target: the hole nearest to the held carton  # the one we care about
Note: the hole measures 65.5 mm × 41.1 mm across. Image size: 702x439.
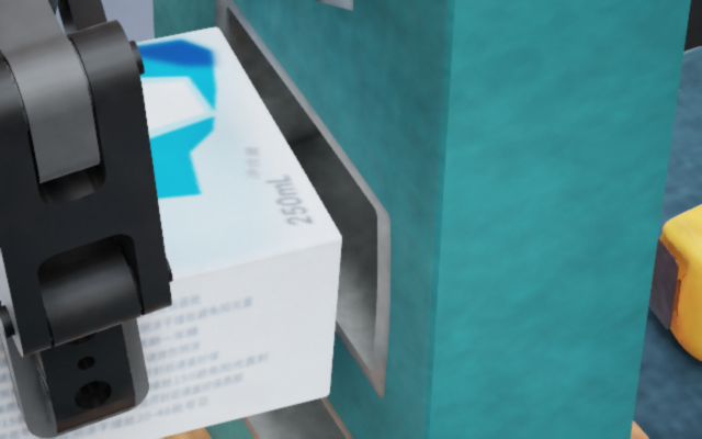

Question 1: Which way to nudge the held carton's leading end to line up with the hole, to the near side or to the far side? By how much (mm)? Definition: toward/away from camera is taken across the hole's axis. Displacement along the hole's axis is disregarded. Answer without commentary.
0.2 mm to the far side
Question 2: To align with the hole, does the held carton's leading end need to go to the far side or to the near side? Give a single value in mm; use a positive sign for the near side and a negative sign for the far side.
-0.2
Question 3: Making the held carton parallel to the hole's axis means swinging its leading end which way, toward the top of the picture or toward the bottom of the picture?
up
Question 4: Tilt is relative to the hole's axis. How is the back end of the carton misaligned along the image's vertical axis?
Tilted up
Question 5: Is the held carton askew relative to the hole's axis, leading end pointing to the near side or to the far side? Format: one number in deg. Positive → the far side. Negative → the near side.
-1
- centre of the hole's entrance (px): [298, 185]
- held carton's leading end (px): [274, 205]
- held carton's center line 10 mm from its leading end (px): [224, 217]
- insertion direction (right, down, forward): [0.90, -0.29, 0.33]
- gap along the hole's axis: 5.7 mm
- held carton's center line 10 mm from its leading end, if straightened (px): [225, 221]
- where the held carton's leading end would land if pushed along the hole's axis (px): [302, 197]
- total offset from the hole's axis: 2.3 mm
